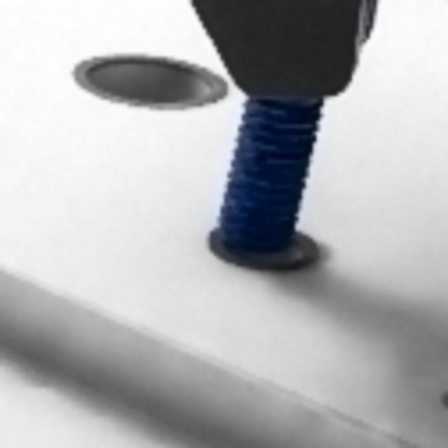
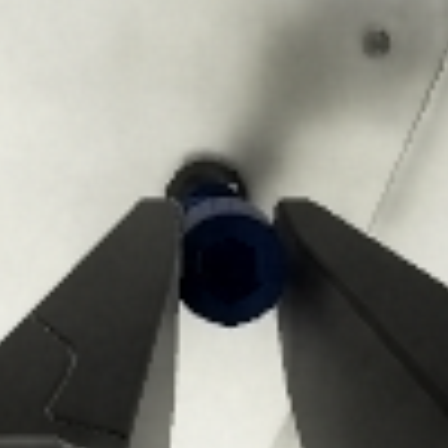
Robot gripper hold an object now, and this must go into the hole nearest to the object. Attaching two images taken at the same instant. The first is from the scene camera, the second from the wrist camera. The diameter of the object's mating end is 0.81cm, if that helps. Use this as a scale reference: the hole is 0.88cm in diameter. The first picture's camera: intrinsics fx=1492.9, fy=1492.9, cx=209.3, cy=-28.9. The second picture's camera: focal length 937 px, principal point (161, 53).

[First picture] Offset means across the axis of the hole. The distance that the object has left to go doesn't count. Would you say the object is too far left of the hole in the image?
Yes

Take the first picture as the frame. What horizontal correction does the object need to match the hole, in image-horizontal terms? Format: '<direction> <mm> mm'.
right 1.0 mm

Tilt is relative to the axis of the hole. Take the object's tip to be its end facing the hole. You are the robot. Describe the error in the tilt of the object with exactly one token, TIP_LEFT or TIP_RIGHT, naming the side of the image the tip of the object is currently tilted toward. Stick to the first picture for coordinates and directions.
TIP_LEFT

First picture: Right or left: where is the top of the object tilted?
right
